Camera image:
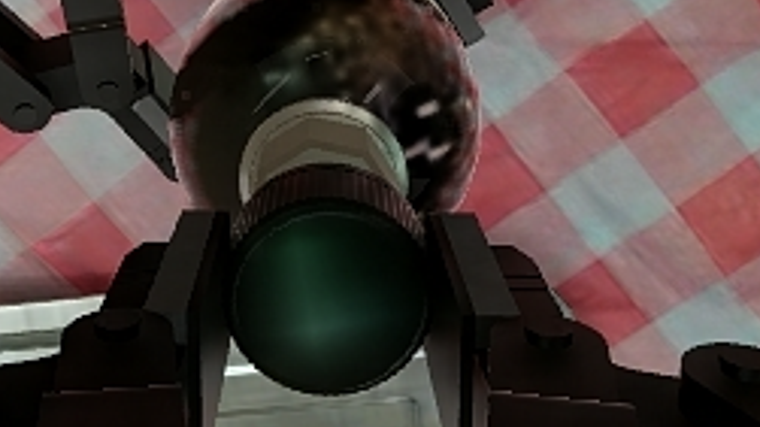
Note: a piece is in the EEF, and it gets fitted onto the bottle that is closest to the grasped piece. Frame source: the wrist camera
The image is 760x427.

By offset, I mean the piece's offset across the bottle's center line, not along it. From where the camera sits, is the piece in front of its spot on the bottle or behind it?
behind
